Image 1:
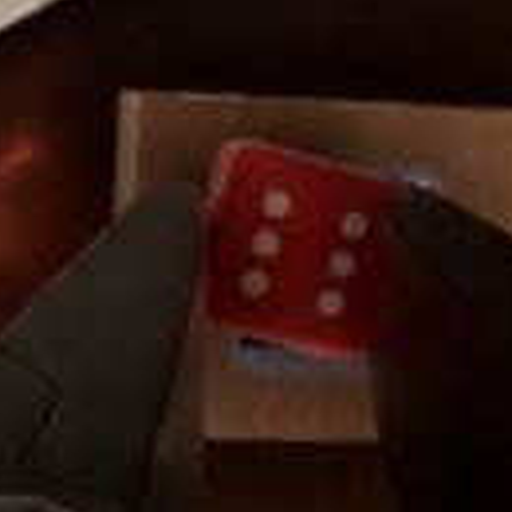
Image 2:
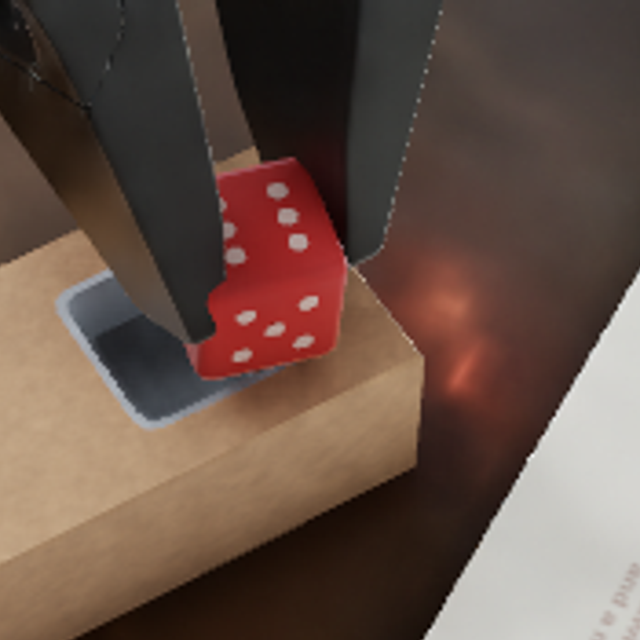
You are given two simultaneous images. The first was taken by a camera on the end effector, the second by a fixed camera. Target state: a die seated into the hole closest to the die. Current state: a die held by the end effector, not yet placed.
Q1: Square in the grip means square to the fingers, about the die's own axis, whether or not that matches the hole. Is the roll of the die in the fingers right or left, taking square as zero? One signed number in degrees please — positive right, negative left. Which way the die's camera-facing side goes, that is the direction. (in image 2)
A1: -17
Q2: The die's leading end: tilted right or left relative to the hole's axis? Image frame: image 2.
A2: left
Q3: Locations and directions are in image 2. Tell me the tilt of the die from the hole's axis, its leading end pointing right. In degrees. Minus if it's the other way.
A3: -3
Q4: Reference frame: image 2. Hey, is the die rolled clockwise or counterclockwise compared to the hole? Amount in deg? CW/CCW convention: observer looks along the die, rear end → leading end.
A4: 13° clockwise
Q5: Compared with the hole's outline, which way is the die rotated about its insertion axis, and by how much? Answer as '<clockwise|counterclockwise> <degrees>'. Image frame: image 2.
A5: clockwise 13
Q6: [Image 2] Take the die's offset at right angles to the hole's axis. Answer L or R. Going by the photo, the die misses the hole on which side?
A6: R
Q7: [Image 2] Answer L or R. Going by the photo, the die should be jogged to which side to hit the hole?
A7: L
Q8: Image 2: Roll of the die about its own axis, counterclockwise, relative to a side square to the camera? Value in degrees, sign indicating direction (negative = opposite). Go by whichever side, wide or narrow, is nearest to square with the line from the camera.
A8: 23
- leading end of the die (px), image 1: (277, 239)
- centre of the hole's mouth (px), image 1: (337, 272)
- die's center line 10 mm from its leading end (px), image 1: (295, 249)
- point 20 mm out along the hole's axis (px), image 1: (402, 307)
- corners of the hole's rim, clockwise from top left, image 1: (248, 171), (435, 178), (422, 367), (236, 365)
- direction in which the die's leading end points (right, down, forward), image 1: [-0.01, 0.05, 1.00]
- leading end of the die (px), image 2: (246, 313)
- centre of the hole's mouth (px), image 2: (178, 326)
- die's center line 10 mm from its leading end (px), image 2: (253, 249)
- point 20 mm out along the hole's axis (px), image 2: (178, 197)
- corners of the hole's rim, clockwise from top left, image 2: (58, 301), (208, 228), (300, 351), (147, 426)
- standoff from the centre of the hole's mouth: 1.3 mm
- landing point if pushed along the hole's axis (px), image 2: (246, 321)
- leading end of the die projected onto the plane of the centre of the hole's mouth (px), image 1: (274, 237)
